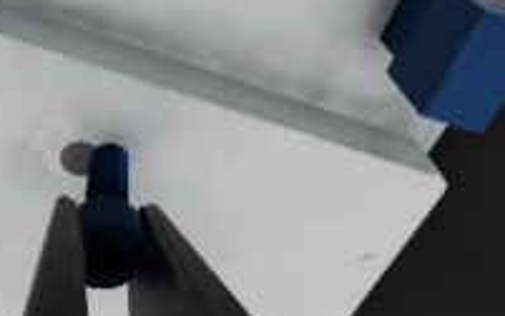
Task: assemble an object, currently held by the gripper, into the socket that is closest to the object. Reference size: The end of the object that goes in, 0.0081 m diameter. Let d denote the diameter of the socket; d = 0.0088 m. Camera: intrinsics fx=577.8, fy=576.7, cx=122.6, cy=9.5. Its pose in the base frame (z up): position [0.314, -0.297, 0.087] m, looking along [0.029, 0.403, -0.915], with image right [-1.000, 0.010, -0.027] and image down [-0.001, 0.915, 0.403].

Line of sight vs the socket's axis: 39 deg
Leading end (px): (109, 158)
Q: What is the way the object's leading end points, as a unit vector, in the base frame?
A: [0.01, 0.08, -1.00]
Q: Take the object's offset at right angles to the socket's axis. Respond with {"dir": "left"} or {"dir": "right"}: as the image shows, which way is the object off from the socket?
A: {"dir": "right"}
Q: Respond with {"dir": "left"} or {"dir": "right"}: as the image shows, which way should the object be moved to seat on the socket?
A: {"dir": "left"}
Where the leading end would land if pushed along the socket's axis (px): (109, 153)
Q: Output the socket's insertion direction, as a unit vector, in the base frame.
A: [0.00, 0.00, -1.00]
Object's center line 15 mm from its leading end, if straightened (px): (105, 211)
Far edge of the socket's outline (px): (79, 176)
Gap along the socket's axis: 1.7 mm
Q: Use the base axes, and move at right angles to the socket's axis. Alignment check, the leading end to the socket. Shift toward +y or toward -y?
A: +y
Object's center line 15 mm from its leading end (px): (106, 205)
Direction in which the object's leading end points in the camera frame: [0.01, -0.33, 0.94]
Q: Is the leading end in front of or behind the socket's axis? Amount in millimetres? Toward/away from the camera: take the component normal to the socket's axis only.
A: 2.3 mm in front
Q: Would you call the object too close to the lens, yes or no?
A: Yes
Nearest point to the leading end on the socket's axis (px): (80, 164)
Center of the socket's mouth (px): (81, 159)
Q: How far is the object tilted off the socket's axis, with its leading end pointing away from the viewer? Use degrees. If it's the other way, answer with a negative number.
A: 5
